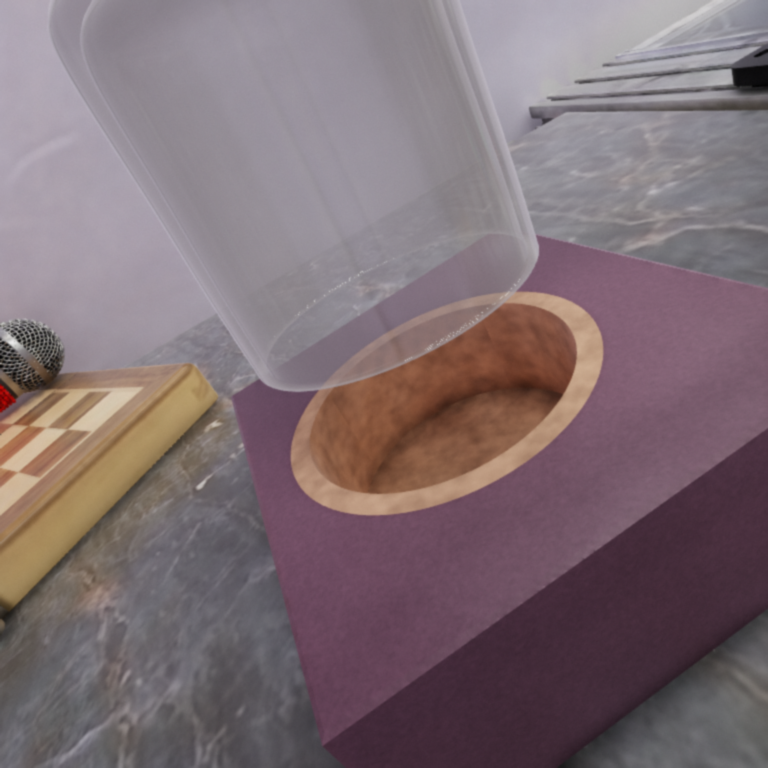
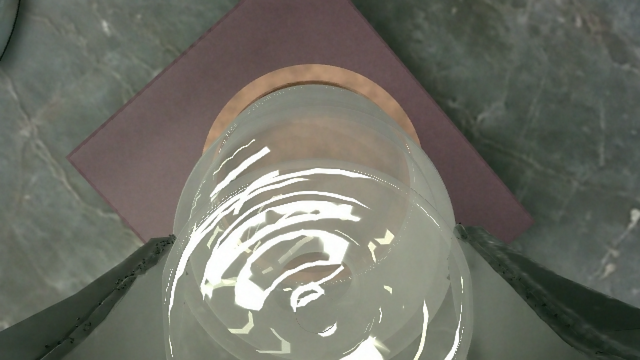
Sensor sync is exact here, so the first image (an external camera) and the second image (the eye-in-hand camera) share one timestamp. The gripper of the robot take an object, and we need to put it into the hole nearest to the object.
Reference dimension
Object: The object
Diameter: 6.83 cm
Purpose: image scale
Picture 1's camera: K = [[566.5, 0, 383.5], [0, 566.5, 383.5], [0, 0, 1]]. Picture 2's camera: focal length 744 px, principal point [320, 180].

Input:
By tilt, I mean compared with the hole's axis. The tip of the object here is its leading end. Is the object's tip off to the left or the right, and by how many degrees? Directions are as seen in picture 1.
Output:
The left, 2°
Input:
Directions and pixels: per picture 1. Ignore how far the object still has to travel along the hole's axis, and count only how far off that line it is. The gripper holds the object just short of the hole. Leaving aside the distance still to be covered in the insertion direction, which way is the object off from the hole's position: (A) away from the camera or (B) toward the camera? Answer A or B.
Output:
A
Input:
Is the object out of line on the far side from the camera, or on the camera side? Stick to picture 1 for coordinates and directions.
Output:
On the far side from the camera, 0.7 mm.
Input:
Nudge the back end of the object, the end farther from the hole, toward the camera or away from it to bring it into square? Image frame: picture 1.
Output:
Toward the camera
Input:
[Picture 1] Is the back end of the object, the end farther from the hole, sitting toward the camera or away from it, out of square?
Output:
Away from it
